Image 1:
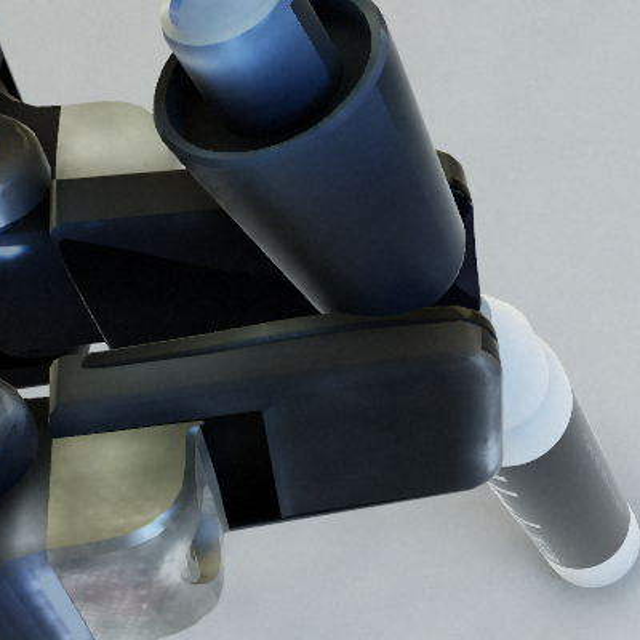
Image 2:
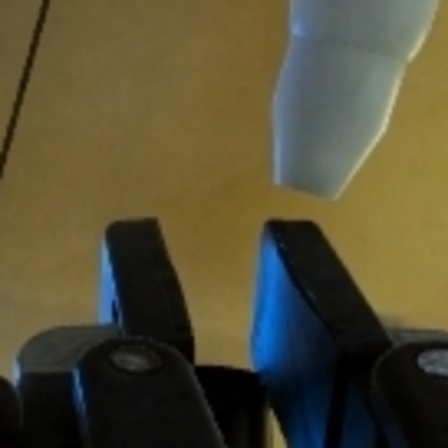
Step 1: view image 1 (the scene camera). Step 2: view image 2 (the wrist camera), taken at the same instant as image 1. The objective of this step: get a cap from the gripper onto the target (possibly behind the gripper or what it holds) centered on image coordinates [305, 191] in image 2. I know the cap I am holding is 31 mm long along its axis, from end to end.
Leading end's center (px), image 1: (387, 261)
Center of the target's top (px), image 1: (456, 320)
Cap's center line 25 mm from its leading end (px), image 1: (258, 53)
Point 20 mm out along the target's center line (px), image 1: (406, 240)
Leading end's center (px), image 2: (209, 376)
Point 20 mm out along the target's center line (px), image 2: (259, 338)
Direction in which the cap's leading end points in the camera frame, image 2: [0.02, -1.00, -0.09]
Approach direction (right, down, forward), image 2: [0.26, -0.96, -0.14]
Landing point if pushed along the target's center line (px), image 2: (268, 181)
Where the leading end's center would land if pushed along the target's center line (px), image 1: (457, 364)

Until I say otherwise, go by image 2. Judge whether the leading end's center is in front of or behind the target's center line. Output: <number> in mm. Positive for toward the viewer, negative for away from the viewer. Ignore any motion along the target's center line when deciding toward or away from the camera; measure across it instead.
+2.4

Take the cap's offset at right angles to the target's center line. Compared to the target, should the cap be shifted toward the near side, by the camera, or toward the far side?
Toward the far side, 2.4 mm.

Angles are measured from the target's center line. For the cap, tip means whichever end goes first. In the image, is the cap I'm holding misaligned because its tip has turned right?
No

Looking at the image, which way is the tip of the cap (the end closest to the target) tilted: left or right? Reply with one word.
left

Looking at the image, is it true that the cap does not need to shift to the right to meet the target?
No

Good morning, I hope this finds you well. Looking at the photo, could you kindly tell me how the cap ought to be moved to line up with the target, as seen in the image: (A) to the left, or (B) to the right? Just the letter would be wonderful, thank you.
B
